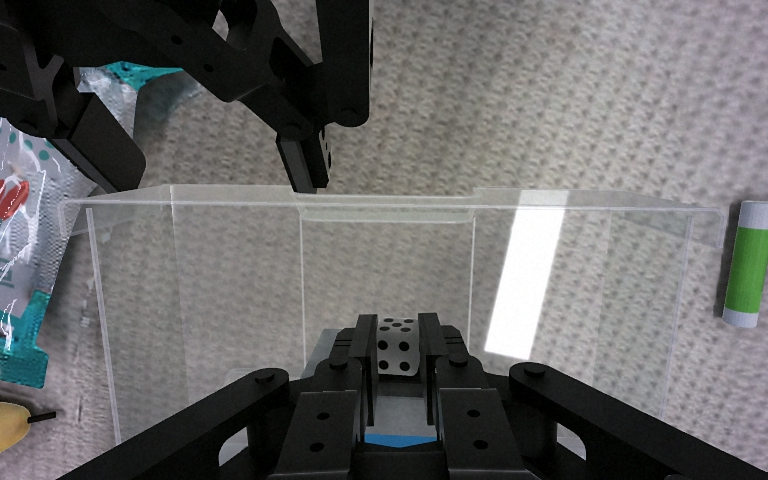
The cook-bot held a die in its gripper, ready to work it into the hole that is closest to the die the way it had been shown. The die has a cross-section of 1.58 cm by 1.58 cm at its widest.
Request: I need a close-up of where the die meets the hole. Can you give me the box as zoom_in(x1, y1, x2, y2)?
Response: zoom_in(330, 300, 450, 420)
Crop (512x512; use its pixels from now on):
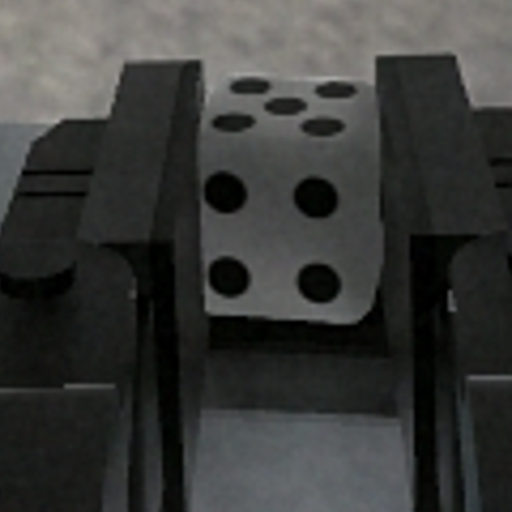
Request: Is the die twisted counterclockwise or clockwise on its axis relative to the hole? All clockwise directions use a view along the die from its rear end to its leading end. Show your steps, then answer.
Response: Across its leading end, its midline runs from (202, 273) to (381, 285)
Matched to the hole, that would run from (201, 280) to (381, 278)
So it's rolled about 9° clockwise
Answer: Clockwise
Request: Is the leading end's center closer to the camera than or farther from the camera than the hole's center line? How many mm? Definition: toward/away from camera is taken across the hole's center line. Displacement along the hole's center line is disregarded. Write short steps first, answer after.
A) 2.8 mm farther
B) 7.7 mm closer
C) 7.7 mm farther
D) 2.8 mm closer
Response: Leading end at (291, 279), hole at (310, 283)
Gap along the axis ≈ 4.4 mm
Pushed straight in, it lands at (289, 326)
Its miss has a component of 43.7 px closer to the camera
Scale that way ≈ 5.67 px/mm
Offset = 43.7 / 5.67 = 7.7 mm
Answer: B
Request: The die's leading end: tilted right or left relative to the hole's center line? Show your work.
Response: Leading end at (291, 279)
10 mm back along its center line: (287, 170)
If it were straight, that would be at (294, 170)
The difference has a component of 6.5 px left
At about 11.89 px/mm, that's 6.5 / 11.89 = 0.5 mm
Its rear end leans asin(0.5 / 10) = 3° that way, so its leading end points right
Answer: Right
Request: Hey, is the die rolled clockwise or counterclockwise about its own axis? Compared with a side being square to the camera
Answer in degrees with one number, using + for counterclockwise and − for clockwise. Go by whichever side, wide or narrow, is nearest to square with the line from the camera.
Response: -11
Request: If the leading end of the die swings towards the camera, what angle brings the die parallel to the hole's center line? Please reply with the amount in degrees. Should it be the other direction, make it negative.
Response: 1
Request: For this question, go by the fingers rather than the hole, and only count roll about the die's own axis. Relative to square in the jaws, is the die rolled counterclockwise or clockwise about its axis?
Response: Clockwise
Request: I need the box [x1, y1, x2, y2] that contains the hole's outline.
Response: [187, 227, 431, 348]
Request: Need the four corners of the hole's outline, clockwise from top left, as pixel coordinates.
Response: (203, 227), (418, 235), (431, 348), (187, 338)
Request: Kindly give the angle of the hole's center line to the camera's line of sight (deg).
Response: 62
